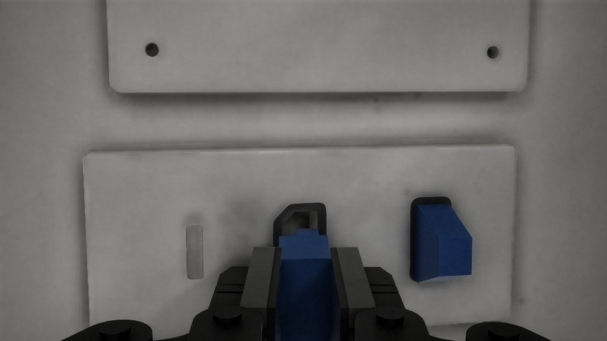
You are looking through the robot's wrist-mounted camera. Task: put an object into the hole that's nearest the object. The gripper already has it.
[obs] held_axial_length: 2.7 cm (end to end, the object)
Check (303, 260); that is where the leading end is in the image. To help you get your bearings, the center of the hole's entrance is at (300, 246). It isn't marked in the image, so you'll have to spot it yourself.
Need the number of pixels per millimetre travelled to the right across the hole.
3.7
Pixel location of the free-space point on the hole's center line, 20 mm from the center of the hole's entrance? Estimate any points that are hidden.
(315, 265)
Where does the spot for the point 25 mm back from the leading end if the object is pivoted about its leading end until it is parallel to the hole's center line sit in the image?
(323, 288)
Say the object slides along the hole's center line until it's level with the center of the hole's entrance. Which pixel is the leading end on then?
(302, 259)
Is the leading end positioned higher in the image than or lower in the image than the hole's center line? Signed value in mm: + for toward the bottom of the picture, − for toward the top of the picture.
4
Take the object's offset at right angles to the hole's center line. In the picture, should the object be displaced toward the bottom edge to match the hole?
No
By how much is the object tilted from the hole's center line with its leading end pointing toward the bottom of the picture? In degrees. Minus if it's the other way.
-6
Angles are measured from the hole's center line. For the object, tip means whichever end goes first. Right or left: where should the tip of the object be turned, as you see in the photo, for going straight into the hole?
left
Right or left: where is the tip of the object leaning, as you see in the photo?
right
